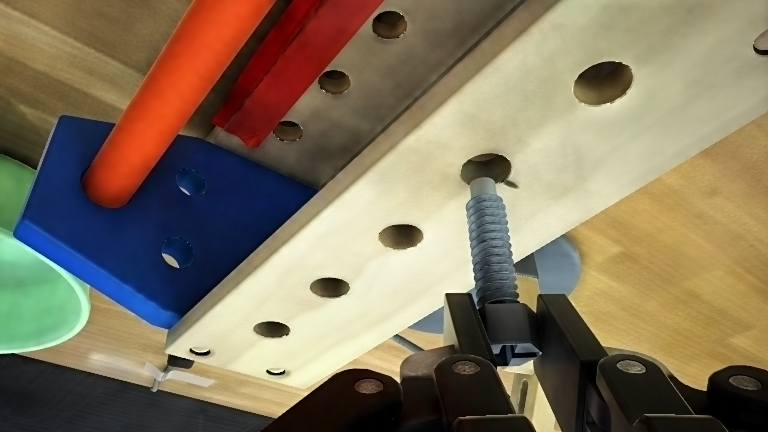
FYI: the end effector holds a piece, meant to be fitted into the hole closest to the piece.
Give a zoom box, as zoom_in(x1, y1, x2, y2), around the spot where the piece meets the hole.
zoom_in(380, 130, 570, 320)
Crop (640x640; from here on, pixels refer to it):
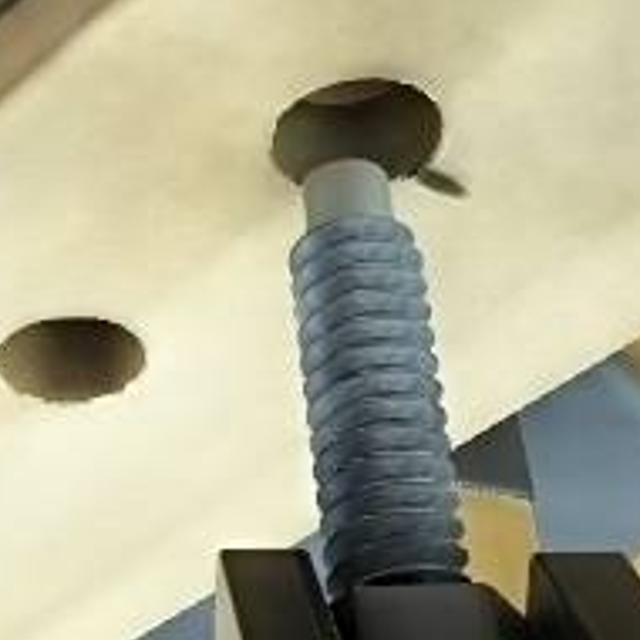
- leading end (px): (344, 179)
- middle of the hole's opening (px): (357, 137)
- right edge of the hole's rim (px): (443, 124)
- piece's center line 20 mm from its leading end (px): (372, 386)
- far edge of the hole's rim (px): (365, 190)
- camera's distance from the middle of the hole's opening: 19.3 cm
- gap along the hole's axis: 2.6 mm
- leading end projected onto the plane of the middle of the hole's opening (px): (340, 156)
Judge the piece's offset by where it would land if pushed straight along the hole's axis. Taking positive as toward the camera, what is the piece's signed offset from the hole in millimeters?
-2.1 mm
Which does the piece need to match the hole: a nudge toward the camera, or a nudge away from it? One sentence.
It needs a nudge toward the camera.
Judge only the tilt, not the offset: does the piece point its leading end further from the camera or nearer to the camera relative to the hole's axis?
nearer
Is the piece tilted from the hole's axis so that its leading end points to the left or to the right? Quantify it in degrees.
1° right
